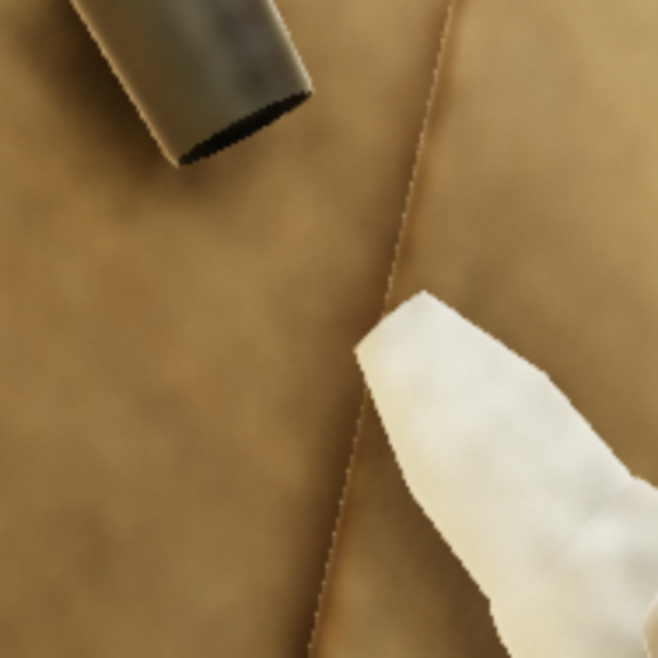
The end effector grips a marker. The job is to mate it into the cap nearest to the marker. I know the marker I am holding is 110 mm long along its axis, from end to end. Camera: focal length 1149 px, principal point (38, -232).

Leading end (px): (391, 322)
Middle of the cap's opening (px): (242, 126)
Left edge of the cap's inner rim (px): (174, 163)
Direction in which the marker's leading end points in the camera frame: [-0.52, -0.60, 0.60]
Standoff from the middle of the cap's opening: 20.0 mm
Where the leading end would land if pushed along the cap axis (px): (272, 109)
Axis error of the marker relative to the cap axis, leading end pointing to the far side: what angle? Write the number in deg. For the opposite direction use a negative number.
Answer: +11
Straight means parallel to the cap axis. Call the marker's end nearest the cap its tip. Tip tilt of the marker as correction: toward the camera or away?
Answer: As correction, the tip should be tilted 11° toward the camera.
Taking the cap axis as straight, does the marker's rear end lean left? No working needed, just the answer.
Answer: No
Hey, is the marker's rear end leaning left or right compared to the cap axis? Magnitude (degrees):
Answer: 10° right
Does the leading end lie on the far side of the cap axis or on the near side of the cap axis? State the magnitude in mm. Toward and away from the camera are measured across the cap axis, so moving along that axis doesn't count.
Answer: Can't tell exactly from this view: probably between 5.0 mm to the near side and 7.0 mm to the far side. A closer look or another angle would help.
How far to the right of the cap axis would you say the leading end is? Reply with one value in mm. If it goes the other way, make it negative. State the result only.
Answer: +3.3
